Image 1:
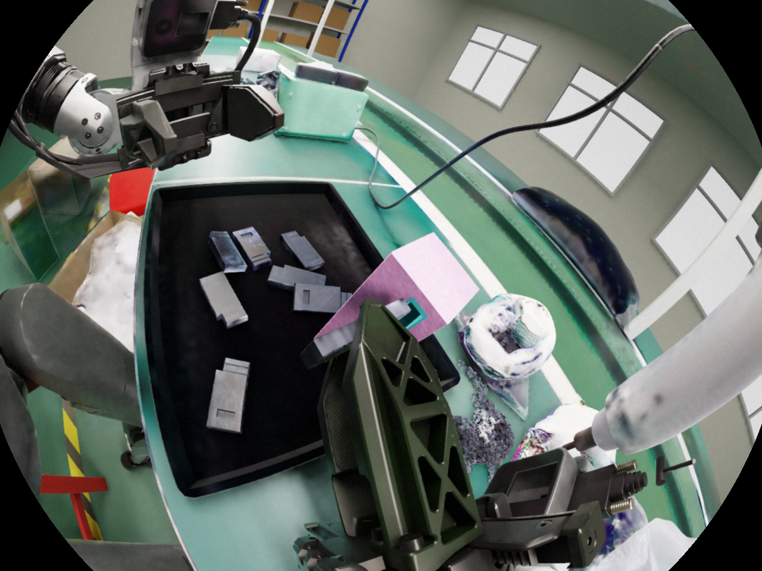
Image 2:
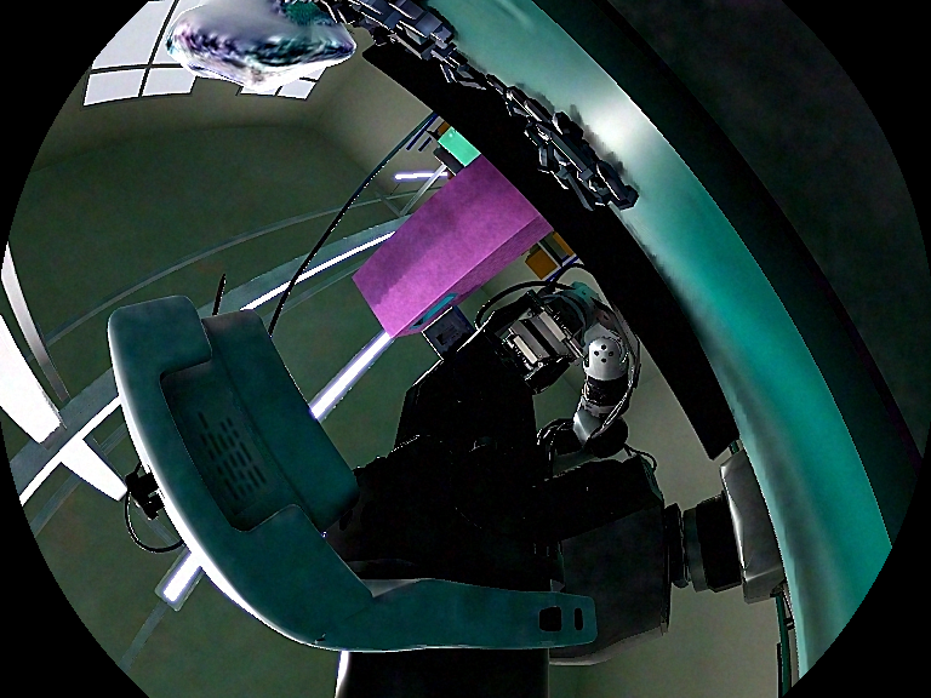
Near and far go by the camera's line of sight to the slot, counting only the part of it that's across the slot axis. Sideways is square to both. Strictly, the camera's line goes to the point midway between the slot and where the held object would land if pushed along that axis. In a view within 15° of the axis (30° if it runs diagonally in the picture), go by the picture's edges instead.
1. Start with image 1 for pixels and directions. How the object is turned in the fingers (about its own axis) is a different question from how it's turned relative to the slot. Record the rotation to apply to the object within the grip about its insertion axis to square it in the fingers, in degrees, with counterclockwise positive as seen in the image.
+5.2°

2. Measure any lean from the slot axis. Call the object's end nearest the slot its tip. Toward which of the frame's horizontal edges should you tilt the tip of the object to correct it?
Toward the top edge

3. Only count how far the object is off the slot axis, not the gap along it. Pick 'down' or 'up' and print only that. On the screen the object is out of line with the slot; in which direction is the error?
up

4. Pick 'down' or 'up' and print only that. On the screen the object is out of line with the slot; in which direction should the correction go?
down

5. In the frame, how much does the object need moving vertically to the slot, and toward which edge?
3.9 mm, toward the bottom edge
